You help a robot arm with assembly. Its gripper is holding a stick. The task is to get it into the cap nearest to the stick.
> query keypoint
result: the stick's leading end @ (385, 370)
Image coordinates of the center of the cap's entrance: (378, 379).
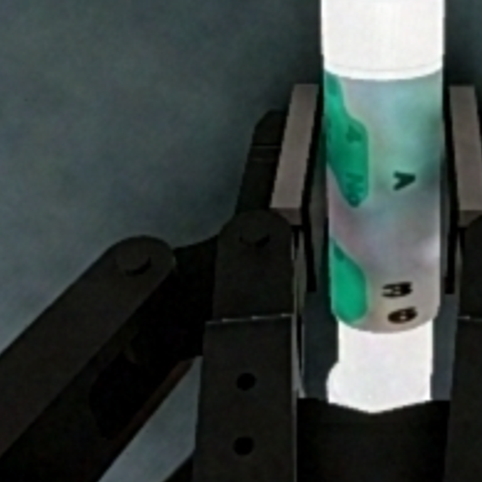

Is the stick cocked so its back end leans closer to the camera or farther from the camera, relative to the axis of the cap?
Farther

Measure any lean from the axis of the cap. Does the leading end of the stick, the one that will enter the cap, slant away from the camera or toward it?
toward

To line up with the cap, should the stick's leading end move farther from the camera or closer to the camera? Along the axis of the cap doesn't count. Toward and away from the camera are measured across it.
Farther

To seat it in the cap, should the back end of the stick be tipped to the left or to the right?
left

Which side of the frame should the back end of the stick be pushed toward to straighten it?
Left
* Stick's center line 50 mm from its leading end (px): (383, 159)
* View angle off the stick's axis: 55°
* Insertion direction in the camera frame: [0.03, 0.93, 0.38]
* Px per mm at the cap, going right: 4.4
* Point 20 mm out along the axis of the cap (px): (375, 306)
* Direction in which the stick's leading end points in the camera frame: [0.01, 0.95, 0.31]
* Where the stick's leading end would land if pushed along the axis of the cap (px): (386, 393)
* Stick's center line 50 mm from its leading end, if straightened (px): (377, 165)
